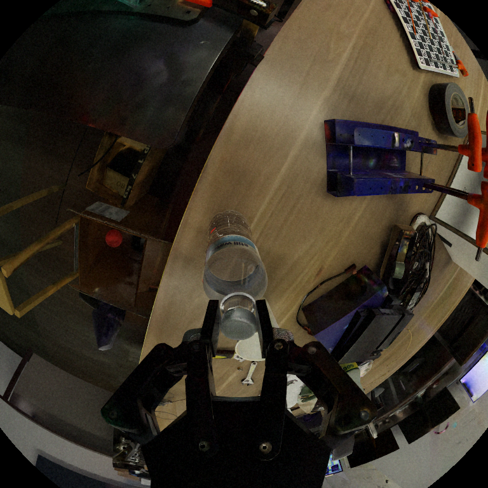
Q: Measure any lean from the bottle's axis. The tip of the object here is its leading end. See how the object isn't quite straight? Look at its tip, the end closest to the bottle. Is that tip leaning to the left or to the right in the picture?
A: Right
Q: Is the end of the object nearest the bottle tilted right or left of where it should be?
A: right
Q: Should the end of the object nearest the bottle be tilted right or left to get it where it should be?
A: left
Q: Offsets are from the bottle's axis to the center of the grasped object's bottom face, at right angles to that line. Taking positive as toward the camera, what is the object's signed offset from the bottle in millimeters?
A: +3 mm
